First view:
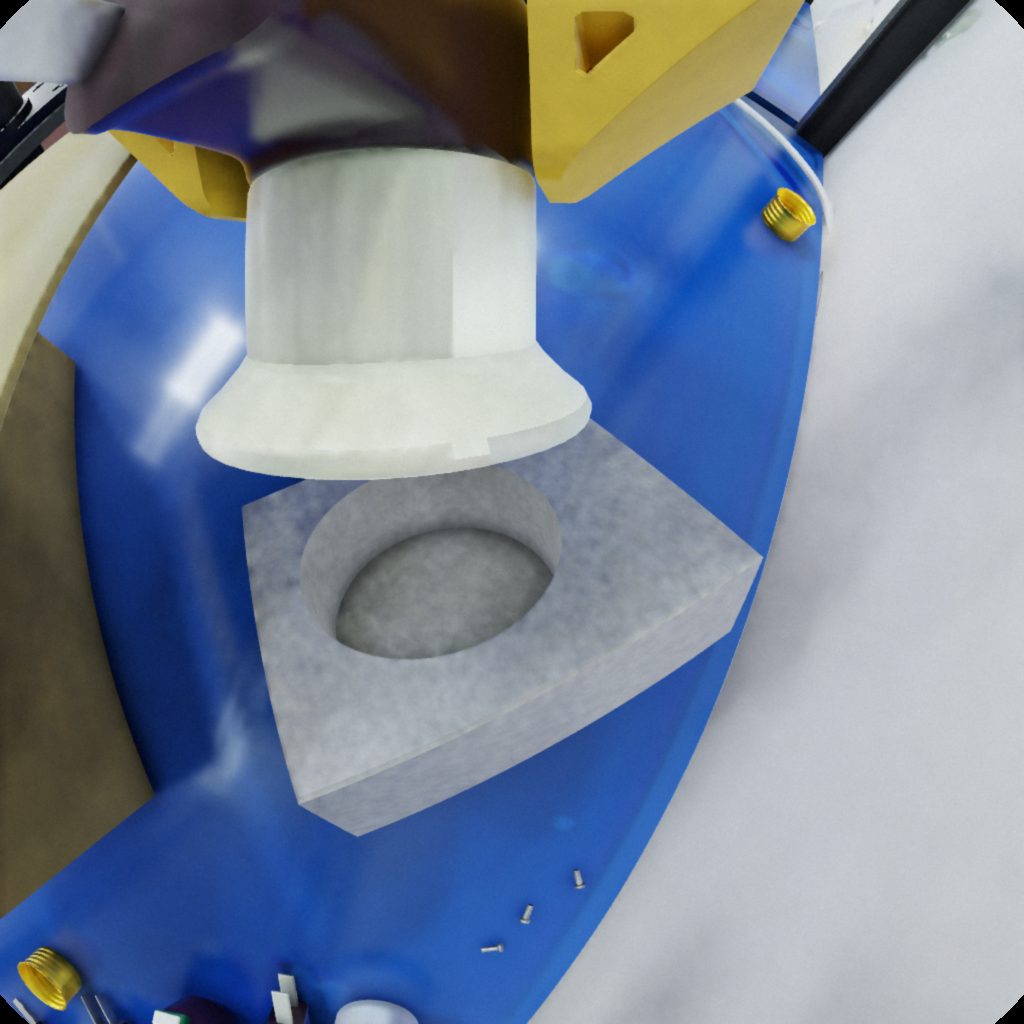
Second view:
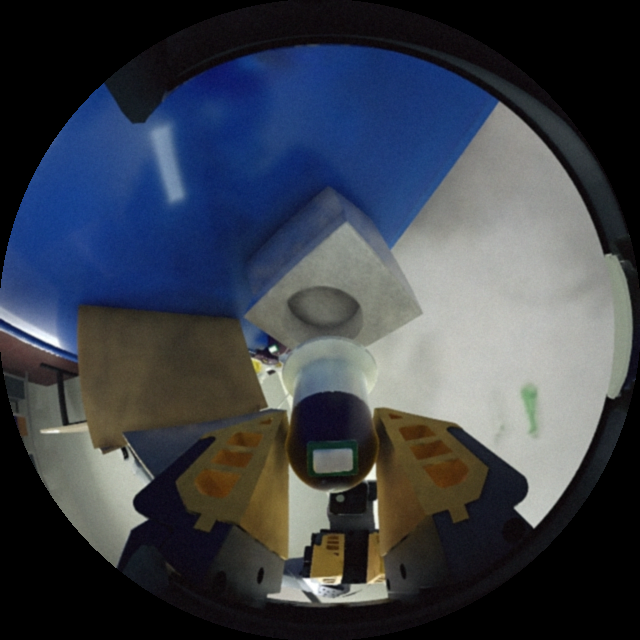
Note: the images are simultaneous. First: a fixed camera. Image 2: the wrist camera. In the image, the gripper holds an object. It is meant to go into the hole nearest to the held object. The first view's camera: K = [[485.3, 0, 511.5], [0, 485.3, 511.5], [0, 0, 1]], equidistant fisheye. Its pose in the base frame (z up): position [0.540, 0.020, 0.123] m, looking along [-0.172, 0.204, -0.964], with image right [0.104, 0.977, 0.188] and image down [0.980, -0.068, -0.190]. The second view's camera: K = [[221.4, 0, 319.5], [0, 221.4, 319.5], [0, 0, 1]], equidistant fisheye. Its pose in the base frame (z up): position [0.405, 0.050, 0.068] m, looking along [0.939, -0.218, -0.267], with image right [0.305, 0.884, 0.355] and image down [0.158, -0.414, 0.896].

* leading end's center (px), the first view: [393, 404]
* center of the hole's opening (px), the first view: [425, 541]
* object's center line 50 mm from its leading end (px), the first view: [403, 23]
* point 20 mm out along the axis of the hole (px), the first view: [401, 453]
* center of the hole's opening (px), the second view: [321, 321]
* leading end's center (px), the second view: [329, 376]
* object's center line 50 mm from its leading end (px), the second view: [332, 464]
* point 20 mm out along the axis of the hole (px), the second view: [320, 346]
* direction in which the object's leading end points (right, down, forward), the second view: [0.01, -0.43, 0.90]
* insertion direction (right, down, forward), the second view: [0.06, -0.66, 0.75]
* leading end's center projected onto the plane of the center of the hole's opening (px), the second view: [331, 330]
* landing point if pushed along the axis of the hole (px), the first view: [439, 577]
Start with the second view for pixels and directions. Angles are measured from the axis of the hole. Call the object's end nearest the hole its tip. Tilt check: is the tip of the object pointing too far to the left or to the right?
left
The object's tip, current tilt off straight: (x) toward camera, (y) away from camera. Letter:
y
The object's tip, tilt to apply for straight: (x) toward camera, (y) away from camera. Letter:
x
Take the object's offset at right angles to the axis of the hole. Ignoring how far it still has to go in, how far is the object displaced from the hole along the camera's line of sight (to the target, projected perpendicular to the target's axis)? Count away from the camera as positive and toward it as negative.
+7.3 mm
